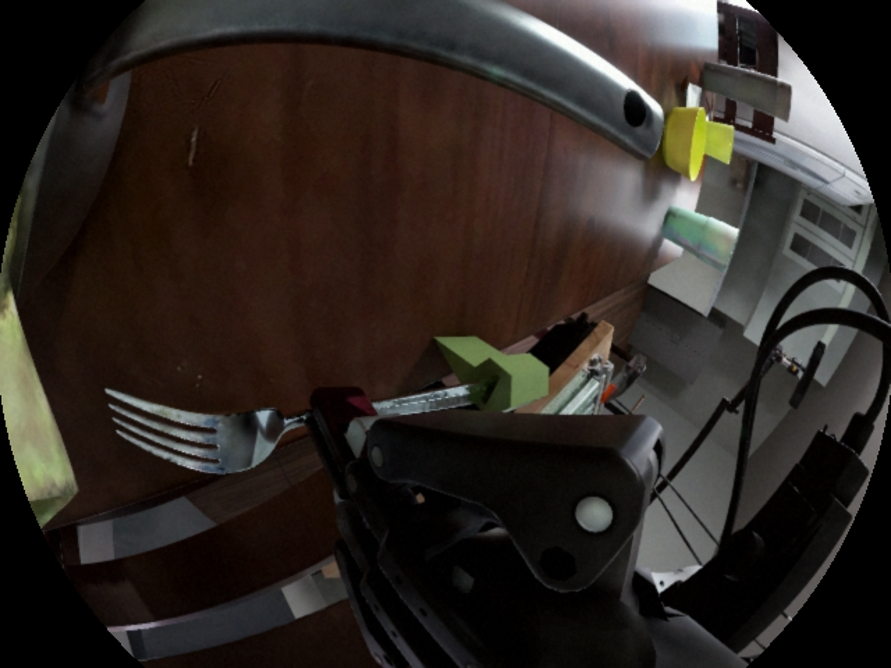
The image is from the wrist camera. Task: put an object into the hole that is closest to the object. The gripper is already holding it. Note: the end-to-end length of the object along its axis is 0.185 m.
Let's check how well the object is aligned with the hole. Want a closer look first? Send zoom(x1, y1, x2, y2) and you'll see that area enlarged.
zoom(370, 260, 530, 420)
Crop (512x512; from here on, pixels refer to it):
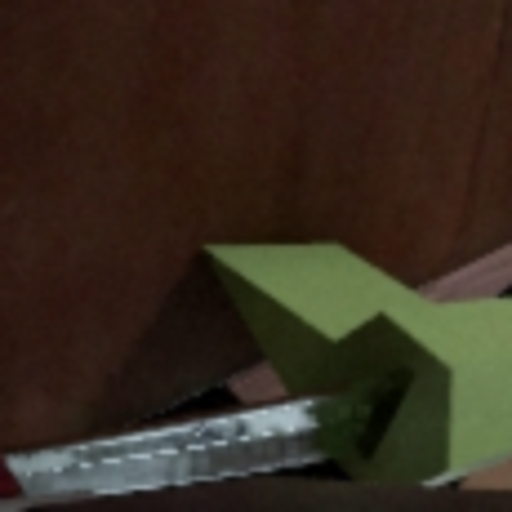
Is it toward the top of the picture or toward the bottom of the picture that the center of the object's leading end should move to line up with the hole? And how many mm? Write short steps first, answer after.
Leading end at (370, 412), hole at (379, 409)
Gap along the axis ≈ 1.2 mm
Pushed straight in, it lands at (374, 412)
Its miss has a component of 1.5 px toward the bottom of the picture
Scale that way ≈ 5.22 px/mm
Offset = 1.5 / 5.22 = 0.3 mm
So: Up, 0.3 mm
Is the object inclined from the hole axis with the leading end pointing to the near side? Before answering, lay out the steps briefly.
Leading end at (370, 412)
50 mm back along its center line: (181, 450)
If it were straight, that would be at (163, 454)
The difference has a component of 17.6 px to the near side
At about 3.98 px/mm, that's 17.6 / 3.98 = 4.4 mm
Its back end leans asin(4.4 / 50) = 5° that way, so its leading end points to the far side
So: No
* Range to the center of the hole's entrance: 18.9 cm
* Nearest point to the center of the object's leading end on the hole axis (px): (375, 410)
